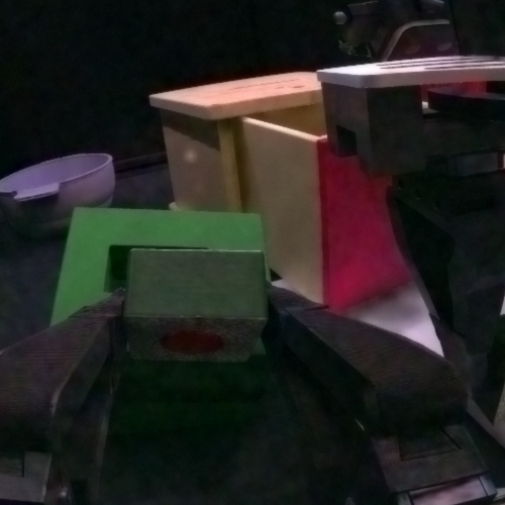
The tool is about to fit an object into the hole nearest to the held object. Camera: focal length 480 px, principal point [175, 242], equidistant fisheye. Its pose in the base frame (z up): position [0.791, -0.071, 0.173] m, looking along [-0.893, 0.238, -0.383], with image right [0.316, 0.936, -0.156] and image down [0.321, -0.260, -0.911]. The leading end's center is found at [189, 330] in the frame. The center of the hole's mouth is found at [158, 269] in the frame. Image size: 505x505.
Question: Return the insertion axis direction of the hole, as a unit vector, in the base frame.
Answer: [-0.47, -0.03, -0.88]
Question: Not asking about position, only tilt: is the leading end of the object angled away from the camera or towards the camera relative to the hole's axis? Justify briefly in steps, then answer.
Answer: Leading end at [189, 330]
30 mm back along its center line: [193, 292]
If it were straight, that would be at [196, 275]
The difference has a component of 16.4 px towards the camera
At about 2.94 px/mm, that's 16.4 / 2.94 = 5.6 mm
Its rear end leans asin(5.6 / 30) = 11° that way, so its leading end points away from the camera
Final answer: Away
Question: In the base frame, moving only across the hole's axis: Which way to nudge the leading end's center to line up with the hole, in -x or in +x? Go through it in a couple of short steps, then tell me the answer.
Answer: Move right ≈ -12.0 mm, along [0.34, 0.92, -0.21]
Move away from the camera ≈ 26.9 mm, along [-0.81, 0.40, 0.42]
x: -12.0 × 0.34 + 26.9 × -0.81 = -25.9 mm
Final answer: -x
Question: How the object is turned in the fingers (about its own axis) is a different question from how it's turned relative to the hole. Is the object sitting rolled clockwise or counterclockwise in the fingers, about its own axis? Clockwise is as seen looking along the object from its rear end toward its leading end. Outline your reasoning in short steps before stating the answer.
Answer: Across its leading end, its midline runs from [132, 329] to [246, 331]
Square in the fingers, that would run from [132, 331] to [246, 329]
So it's rolled about 2° clockwise
Final answer: Clockwise
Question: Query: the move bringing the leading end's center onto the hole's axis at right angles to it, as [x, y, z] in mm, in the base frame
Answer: [-25.9, -0.3, 13.9]
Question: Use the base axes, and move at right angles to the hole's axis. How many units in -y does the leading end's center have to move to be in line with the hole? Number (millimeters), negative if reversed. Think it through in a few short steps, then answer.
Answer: Move right ≈ -12.0 mm, along [0.34, 0.92, -0.21]
Move away from the camera ≈ 26.9 mm, along [-0.81, 0.40, 0.42]
y: -12.0 × 0.92 + 26.9 × 0.4 = -0.3 mm
Final answer: 0.3
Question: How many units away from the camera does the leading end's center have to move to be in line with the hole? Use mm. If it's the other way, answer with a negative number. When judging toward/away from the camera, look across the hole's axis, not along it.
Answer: 26.9
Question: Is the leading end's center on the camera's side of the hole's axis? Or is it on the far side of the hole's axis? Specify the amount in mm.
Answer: Camera's side, 26.9 mm
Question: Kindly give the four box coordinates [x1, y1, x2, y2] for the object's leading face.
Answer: [130, 299, 247, 362]
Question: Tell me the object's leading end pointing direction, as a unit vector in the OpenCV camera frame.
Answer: [-0.01, 0.51, 0.86]
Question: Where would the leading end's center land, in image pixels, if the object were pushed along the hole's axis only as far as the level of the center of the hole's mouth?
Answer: [189, 335]
